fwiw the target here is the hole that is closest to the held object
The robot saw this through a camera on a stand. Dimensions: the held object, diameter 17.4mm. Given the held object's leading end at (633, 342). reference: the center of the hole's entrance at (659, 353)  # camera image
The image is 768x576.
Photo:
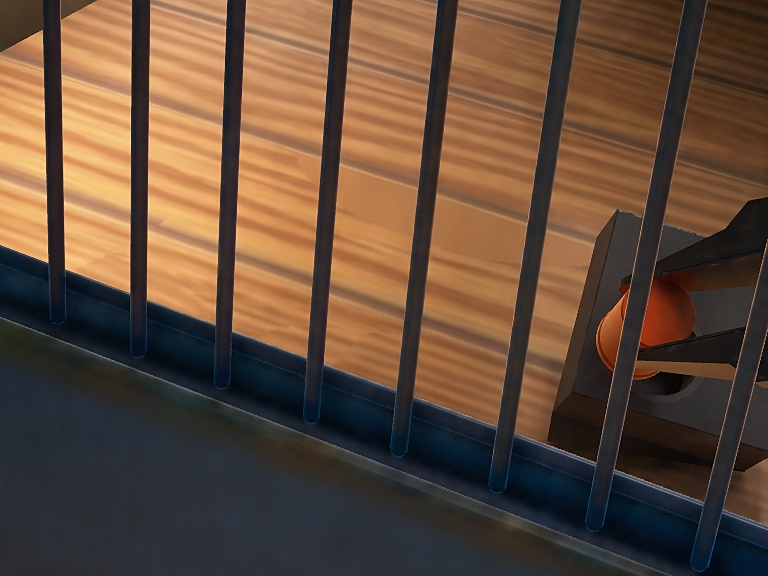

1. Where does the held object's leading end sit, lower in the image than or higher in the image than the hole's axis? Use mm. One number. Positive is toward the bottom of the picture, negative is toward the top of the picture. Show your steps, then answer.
Leading end at (633, 342), hole at (659, 353)
Gap along the axis ≈ 5.3 mm
Pushed straight in, it lands at (627, 348)
Its miss has a component of 3.8 px toward the top of the picture
Scale that way ≈ 4.21 px/mm
Offset = 3.8 / 4.21 = 0.9 mm
Answer: -0.9
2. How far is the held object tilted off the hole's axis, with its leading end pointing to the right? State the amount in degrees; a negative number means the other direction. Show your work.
Leading end at (633, 342)
20 mm back along its center line: (654, 317)
If it were straight, that would be at (657, 319)
The difference has a component of 2.4 px to the left
At about 4.55 px/mm, that's 2.4 / 4.55 = 0.5 mm
Its tail end leans asin(0.5 / 20) = 1° that way, so its leading end points to the right
Answer: 1
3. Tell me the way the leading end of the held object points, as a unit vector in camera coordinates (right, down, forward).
[-0.08, 0.30, 0.95]
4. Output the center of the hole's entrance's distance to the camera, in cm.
37.8 cm
